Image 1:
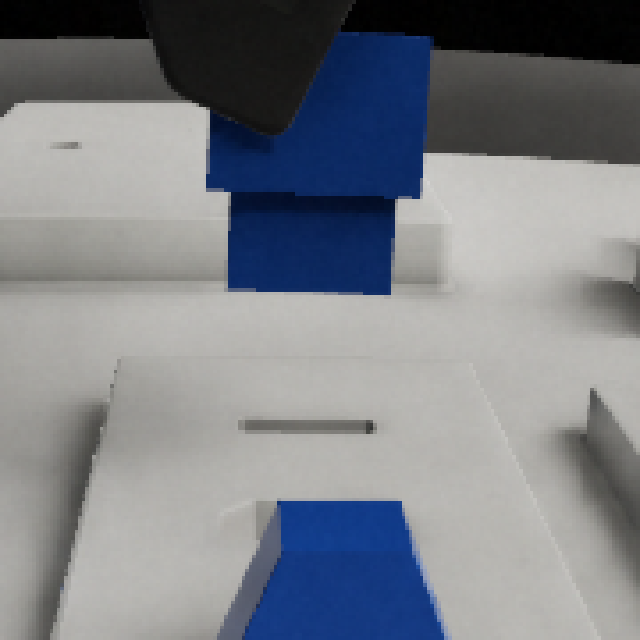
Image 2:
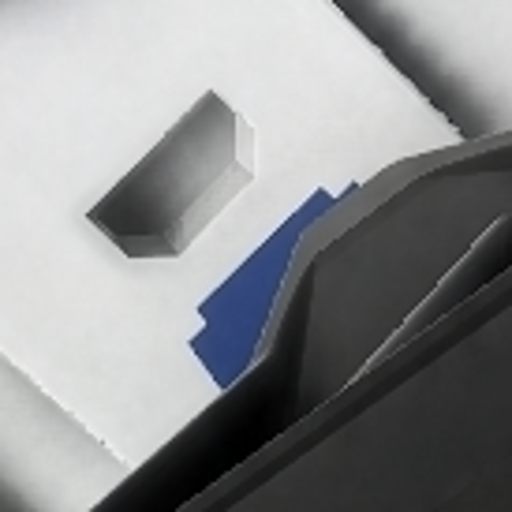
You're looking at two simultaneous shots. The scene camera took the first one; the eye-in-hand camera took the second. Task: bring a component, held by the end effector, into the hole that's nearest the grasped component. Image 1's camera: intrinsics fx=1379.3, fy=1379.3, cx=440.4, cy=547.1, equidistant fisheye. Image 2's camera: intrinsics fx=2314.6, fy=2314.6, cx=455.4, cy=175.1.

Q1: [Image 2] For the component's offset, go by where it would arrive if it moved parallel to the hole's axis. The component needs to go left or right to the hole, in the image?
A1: Left
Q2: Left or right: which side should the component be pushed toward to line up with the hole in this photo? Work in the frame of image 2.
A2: left
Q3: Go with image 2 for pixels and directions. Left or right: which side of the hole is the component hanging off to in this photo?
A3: right
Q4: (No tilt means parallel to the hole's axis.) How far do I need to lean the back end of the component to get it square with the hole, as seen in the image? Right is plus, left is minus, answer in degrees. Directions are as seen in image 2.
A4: -3°
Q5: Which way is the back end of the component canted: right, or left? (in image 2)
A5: It's canted right.
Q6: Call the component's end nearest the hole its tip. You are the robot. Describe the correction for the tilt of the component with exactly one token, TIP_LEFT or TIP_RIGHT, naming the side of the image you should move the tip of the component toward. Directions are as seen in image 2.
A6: TIP_RIGHT
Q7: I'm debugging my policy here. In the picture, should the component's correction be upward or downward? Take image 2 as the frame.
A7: Upward
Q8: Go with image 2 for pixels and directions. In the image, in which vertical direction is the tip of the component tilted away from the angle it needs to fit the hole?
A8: Up
